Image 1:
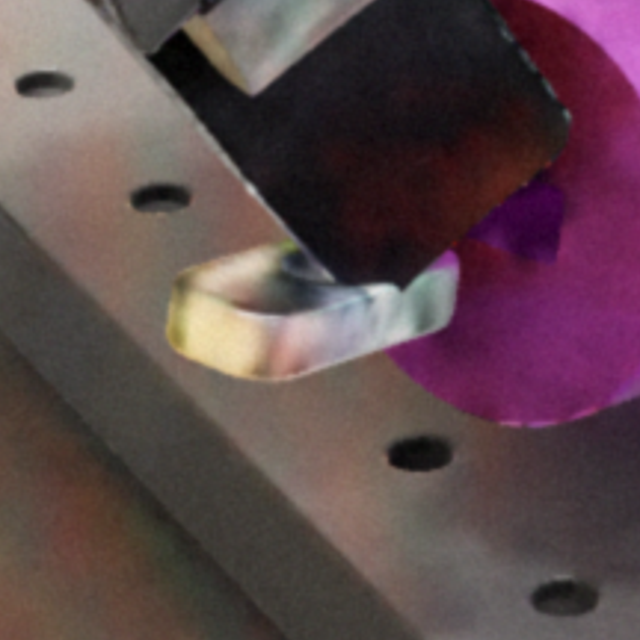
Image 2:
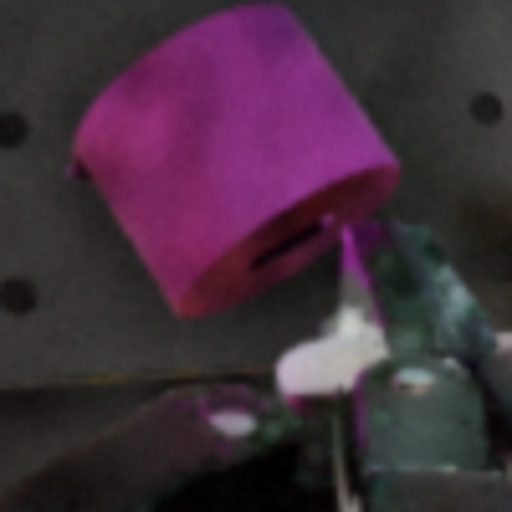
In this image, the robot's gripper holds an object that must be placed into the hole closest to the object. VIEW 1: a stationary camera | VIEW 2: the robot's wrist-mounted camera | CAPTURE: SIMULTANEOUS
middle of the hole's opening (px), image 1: (495, 207)
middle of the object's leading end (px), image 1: (417, 266)
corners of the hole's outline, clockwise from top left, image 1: (435, 146), (565, 190), (556, 267), (427, 223)
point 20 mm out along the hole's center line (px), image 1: (340, 257)
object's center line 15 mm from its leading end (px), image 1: (296, 305)
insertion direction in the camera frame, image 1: [0.61, -0.18, 0.77]
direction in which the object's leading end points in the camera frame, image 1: [0.62, -0.18, 0.76]
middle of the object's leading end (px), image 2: (334, 312)
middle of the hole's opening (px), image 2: (290, 243)
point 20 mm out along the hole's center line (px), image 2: (372, 369)
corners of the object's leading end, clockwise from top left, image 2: (306, 324), (368, 288), (361, 300), (300, 335)
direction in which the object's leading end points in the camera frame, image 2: [-0.49, -0.81, 0.32]
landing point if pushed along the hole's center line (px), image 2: (292, 247)
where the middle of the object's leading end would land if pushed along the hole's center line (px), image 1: (498, 240)
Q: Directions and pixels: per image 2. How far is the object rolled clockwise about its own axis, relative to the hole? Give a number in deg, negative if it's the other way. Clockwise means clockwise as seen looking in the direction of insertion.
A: 2
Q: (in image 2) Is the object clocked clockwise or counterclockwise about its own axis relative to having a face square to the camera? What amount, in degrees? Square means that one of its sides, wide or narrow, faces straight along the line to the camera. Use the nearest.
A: Hard to tell from this view: probably between 37° clockwise and 9° clockwise. I'd look again from closer, or from another side.
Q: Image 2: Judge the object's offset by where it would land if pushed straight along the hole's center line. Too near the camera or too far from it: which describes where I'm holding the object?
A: Too far from it.
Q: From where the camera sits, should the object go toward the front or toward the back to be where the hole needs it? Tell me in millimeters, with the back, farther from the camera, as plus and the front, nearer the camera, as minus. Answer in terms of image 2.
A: -2.6 mm
